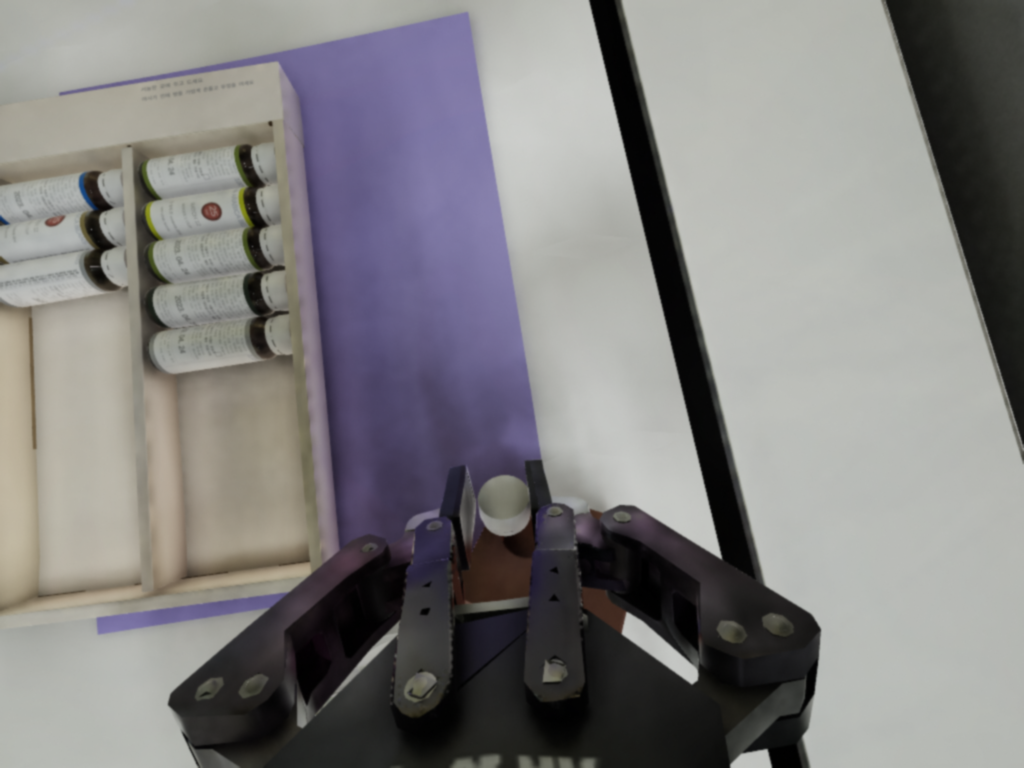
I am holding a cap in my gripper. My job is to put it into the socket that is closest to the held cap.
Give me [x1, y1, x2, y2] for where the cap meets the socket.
[430, 440, 600, 610]
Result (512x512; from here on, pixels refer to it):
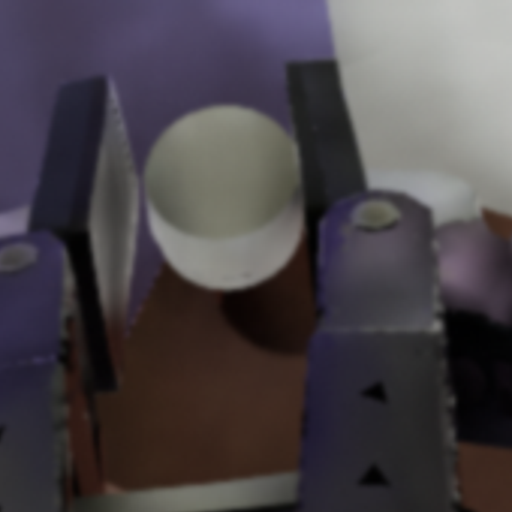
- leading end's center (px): (230, 222)
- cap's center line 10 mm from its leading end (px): (224, 183)
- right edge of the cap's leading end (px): (303, 213)
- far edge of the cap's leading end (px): (223, 160)
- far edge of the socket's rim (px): (285, 210)
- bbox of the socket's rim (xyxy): [216, 209, 375, 354]
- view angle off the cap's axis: 31 degrees
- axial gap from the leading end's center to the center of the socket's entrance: 9.8 mm
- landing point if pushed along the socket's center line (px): (235, 259)
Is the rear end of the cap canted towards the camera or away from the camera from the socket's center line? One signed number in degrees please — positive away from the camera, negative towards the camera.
-1
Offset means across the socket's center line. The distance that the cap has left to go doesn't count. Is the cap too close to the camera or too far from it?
Too far
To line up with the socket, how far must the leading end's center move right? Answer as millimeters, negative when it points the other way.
8.2
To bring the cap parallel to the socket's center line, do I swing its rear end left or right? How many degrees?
0 degrees
